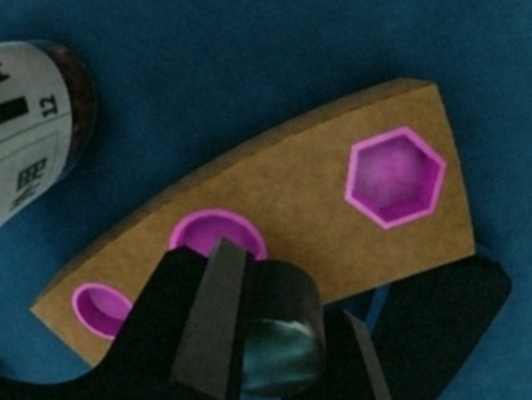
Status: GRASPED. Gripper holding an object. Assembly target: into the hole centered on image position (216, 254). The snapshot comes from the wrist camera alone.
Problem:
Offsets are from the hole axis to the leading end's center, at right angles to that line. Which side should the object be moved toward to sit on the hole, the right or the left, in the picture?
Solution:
left
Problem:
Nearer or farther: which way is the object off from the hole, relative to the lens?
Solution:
Nearer
